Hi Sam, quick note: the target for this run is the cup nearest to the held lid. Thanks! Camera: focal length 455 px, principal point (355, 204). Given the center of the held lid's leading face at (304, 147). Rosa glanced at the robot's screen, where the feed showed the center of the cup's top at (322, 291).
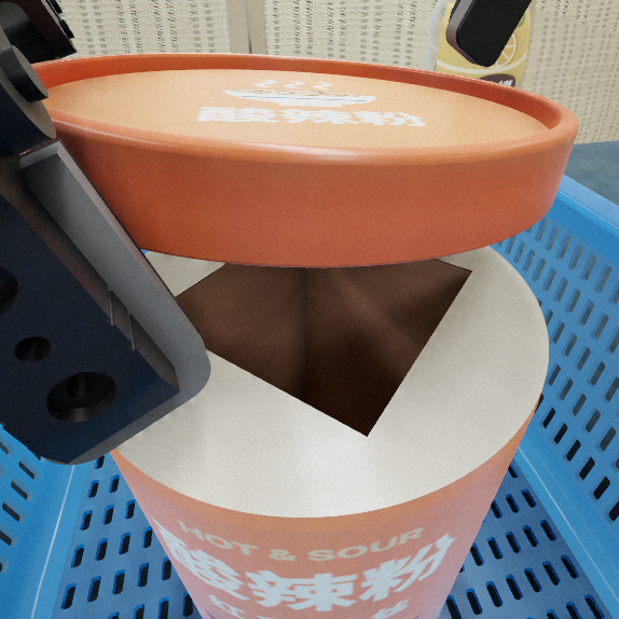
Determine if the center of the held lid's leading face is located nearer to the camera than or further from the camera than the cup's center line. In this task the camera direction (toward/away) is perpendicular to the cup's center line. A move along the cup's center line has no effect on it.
further
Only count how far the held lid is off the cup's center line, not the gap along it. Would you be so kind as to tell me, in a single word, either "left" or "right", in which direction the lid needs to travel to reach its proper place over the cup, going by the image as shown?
right
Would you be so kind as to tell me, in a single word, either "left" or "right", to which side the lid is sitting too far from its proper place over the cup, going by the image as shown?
left
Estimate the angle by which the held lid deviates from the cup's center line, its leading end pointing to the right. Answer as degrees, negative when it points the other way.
-4
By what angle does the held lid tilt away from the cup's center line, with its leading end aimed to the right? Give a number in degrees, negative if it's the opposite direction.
-4
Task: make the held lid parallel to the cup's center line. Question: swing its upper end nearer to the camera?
yes
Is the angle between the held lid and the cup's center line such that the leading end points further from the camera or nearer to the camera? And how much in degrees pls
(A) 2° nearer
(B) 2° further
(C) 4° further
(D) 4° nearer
D
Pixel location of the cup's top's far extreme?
(318, 198)
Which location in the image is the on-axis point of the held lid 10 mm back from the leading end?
(305, 107)
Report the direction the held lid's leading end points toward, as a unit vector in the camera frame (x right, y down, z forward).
[-0.08, 0.92, 0.38]
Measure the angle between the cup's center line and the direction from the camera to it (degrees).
52
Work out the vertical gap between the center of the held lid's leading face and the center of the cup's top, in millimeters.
34.3
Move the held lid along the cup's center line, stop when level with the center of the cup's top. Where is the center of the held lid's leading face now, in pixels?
(307, 263)
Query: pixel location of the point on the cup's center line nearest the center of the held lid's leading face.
(321, 167)
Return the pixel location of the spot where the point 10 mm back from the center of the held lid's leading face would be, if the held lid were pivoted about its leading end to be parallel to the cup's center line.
(303, 107)
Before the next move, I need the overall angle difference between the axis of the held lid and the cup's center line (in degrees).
5
